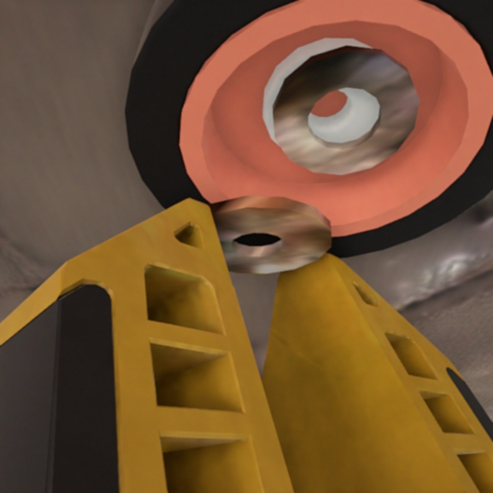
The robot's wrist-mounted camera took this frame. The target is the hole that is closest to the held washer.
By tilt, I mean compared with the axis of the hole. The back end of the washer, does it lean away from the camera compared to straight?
Yes

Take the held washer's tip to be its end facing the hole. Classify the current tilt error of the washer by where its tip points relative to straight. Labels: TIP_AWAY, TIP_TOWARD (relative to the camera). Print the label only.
TIP_TOWARD

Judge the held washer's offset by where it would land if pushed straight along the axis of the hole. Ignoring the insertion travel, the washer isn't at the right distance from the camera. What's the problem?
It's too far from the camera.

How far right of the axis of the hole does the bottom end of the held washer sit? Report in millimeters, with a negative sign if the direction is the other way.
-15.1

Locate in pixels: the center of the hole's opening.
(330, 144)

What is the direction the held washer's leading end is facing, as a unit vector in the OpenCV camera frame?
[-0.02, -0.90, 0.43]

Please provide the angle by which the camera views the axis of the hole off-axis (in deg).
39 deg

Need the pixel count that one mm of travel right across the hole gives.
5.8

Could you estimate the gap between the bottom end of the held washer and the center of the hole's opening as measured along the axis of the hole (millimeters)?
4.2 mm

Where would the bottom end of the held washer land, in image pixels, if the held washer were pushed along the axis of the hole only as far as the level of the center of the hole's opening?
(257, 219)

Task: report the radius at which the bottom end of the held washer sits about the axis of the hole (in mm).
23.0 mm
